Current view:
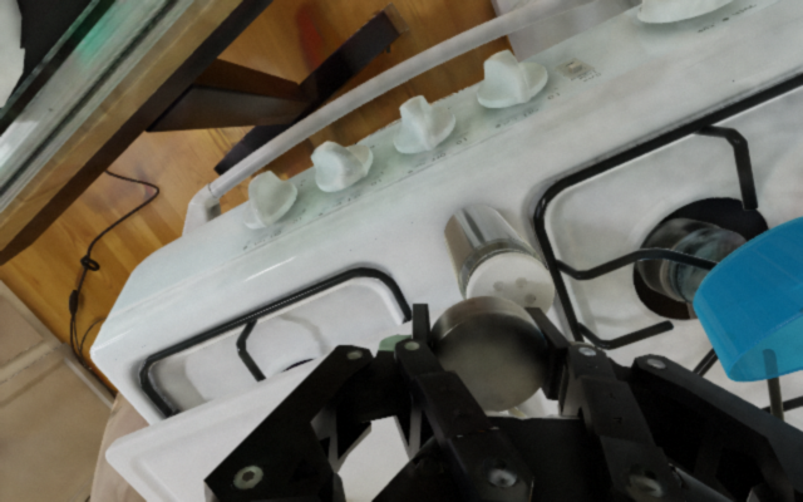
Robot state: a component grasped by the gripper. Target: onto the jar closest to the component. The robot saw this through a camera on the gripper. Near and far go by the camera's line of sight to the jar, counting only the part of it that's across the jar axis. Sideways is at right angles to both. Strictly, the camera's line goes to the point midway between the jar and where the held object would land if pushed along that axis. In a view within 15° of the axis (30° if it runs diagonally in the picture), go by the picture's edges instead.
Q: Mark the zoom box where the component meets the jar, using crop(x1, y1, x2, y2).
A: crop(350, 210, 590, 450)
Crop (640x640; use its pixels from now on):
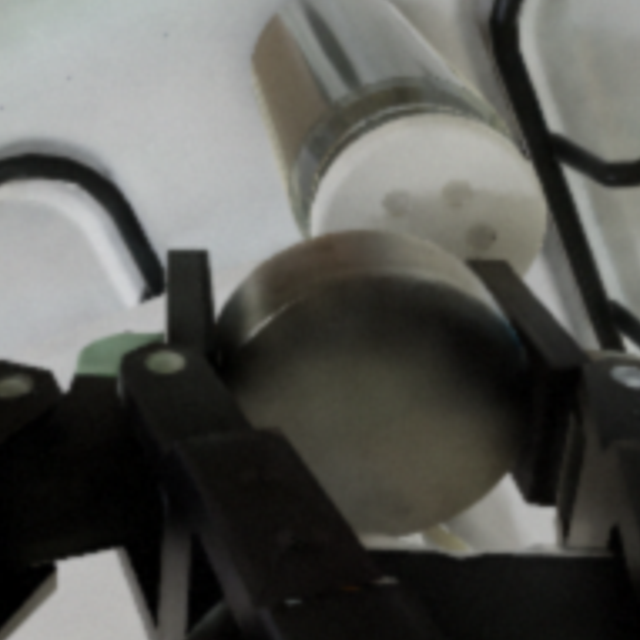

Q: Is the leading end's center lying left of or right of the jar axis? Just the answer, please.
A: Left

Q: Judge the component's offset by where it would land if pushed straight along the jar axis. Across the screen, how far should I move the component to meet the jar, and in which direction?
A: 19 mm to the right

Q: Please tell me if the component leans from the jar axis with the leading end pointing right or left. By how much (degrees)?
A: 1° left
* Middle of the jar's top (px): (431, 232)
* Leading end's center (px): (353, 358)
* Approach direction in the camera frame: [0.01, -0.35, 0.94]
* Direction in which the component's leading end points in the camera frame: [0.01, -0.33, 0.95]
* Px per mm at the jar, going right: 6.0
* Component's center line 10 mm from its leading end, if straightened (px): (367, 400)
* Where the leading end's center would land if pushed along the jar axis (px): (325, 274)
